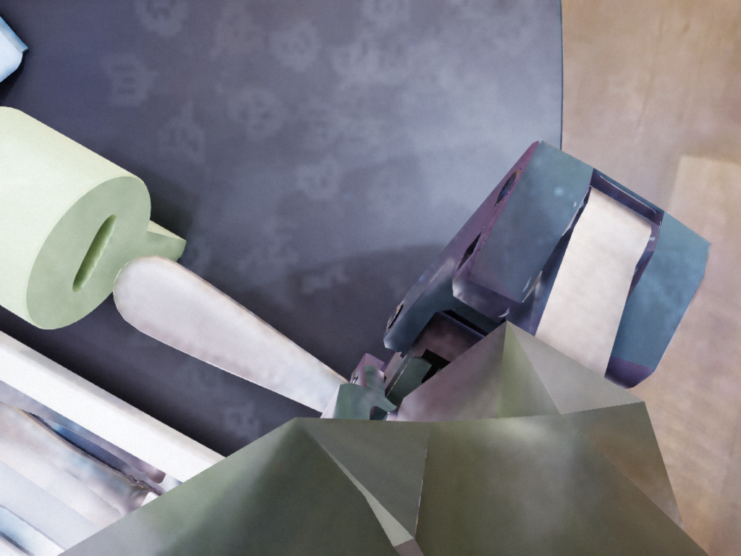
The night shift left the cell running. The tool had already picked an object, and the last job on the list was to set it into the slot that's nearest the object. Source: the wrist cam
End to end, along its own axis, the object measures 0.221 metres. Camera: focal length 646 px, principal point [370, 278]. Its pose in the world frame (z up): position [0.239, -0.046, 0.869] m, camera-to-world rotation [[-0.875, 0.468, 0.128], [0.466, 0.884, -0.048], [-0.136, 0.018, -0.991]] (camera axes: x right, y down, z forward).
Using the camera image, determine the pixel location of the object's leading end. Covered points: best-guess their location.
[118, 274]
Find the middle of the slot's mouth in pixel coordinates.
[94, 253]
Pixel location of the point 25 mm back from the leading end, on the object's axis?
[199, 320]
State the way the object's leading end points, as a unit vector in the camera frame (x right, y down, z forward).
[-0.87, -0.50, -0.04]
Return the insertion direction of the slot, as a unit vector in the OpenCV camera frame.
[-0.87, -0.48, 0.11]
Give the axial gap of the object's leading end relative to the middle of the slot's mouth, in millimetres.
6.0 mm
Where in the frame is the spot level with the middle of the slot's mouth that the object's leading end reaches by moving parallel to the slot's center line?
[99, 263]
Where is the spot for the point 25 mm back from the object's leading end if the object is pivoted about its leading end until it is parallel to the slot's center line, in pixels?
[196, 319]
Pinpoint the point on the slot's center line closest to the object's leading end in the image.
[113, 264]
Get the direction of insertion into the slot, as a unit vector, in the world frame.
[0.55, -0.84, 0.00]
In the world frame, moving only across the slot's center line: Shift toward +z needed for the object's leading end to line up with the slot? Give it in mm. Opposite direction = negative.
+4.7
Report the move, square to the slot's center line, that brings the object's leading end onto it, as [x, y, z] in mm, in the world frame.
[-2.4, -1.5, 4.7]
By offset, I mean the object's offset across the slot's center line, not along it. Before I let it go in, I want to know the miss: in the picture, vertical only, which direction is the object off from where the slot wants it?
Down
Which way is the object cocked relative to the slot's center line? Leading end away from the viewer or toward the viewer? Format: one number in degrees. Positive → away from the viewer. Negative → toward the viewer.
-9
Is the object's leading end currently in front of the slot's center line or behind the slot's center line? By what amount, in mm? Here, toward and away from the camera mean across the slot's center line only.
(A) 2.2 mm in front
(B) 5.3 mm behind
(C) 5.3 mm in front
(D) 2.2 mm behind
B
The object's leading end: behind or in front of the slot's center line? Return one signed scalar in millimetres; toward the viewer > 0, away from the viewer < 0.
-5.3
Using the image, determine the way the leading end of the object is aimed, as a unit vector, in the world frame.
[0.52, -0.84, 0.15]
